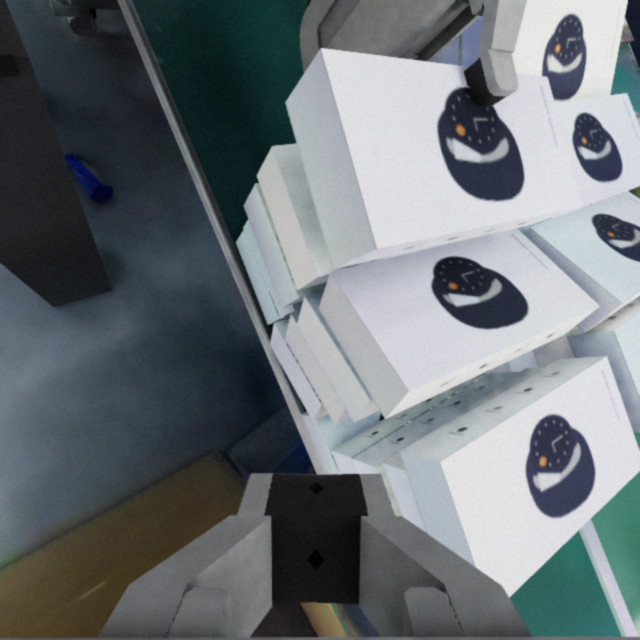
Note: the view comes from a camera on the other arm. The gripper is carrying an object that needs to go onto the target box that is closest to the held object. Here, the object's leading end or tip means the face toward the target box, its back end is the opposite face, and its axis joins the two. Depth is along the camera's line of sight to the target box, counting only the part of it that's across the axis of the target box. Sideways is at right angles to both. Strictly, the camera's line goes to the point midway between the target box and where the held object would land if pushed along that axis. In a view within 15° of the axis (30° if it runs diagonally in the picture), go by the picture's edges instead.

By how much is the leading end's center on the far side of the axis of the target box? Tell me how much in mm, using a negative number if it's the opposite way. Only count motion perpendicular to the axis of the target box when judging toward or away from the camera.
-12
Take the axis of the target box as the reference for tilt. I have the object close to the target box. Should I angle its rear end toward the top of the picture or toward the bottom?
Top
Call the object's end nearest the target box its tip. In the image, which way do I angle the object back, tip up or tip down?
Tip down
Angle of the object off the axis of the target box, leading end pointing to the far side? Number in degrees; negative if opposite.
-2
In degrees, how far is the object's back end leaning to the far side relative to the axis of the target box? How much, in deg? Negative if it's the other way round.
2
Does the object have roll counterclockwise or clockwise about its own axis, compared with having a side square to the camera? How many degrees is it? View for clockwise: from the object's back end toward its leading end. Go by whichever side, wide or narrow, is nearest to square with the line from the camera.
18° clockwise
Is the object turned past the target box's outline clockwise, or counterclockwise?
clockwise
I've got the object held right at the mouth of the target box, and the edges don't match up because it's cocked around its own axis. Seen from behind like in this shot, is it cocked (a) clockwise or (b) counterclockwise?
a
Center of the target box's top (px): (402, 190)
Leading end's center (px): (429, 175)
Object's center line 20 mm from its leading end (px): (457, 158)
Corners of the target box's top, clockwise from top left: (271, 144), (465, 125), (500, 225), (317, 277)
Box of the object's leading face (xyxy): [285, 102, 527, 269]
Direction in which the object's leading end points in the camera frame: [-0.48, 0.12, 0.87]
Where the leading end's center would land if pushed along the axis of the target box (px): (393, 202)
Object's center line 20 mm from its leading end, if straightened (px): (455, 156)
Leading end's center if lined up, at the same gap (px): (438, 163)
